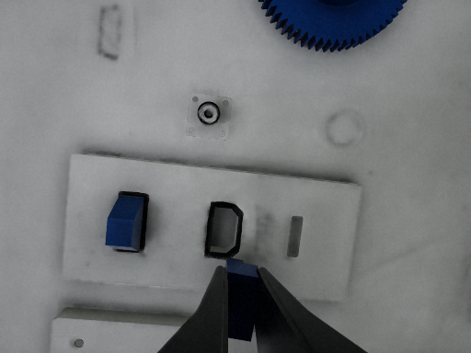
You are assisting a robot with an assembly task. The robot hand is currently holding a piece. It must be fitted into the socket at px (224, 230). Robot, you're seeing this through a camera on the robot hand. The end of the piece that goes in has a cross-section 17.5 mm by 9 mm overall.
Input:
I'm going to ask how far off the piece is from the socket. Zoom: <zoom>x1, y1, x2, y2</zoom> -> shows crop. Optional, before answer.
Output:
<zoom>120, 143, 330, 353</zoom>
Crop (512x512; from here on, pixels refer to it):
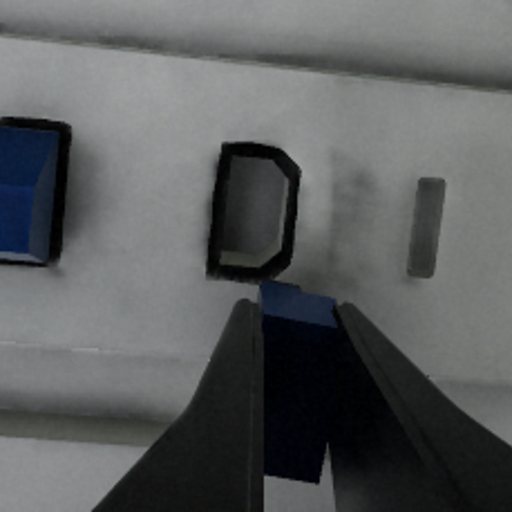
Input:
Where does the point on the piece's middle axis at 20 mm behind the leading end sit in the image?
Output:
(288, 385)
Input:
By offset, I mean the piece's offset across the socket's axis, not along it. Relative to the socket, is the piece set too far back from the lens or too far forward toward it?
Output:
Too far back from the lens, 19.2 mm.
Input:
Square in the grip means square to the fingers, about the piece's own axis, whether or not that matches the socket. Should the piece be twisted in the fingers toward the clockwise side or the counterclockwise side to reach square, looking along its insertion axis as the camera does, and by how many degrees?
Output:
the counterclockwise side, 8.1 degrees
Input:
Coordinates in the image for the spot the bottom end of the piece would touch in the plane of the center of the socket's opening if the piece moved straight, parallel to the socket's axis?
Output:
(277, 324)
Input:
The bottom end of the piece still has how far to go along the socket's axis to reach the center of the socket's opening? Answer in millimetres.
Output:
Unclear from nearly end-on: about 0 to 8 mm. A look from the side would settle it.
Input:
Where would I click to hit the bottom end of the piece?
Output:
(279, 337)
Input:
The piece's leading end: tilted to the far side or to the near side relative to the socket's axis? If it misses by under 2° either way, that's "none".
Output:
Far side
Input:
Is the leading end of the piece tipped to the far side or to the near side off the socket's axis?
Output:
Far side
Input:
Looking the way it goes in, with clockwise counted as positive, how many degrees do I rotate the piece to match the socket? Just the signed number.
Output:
-5.3
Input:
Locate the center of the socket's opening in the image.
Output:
(255, 213)
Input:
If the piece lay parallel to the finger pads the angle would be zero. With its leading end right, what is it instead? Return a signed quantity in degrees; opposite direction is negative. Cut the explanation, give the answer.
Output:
0.0
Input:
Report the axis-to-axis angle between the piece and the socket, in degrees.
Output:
4.3°
